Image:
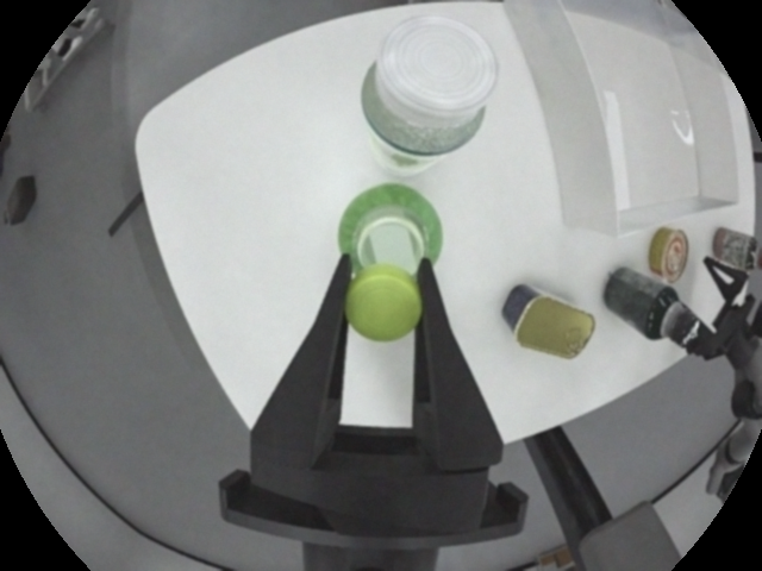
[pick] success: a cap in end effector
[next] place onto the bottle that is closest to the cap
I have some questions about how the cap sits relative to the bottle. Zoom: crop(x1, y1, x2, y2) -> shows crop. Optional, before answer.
crop(280, 210, 490, 420)
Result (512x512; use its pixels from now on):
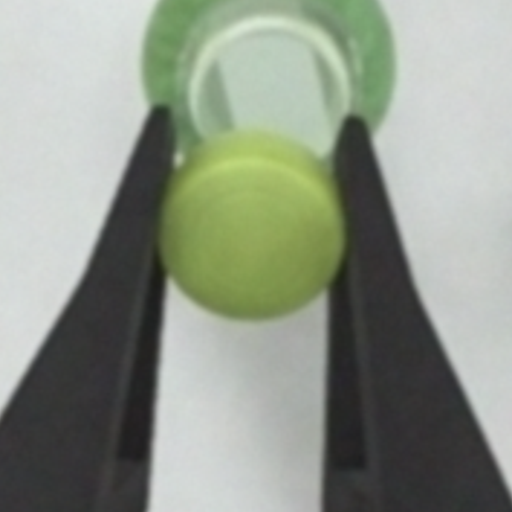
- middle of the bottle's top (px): [269, 109]
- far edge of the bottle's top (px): [271, 180]
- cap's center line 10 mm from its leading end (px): [250, 238]
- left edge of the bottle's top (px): [195, 111]
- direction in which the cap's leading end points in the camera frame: [0.03, -0.34, 0.94]
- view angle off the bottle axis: 13°
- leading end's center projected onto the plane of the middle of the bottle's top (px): [252, 198]
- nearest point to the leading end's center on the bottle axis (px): [270, 119]
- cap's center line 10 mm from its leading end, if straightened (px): [252, 238]

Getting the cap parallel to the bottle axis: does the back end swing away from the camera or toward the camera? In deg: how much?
1° toward

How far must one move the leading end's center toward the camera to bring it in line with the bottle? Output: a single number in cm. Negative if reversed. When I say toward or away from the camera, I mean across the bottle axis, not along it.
+1.63
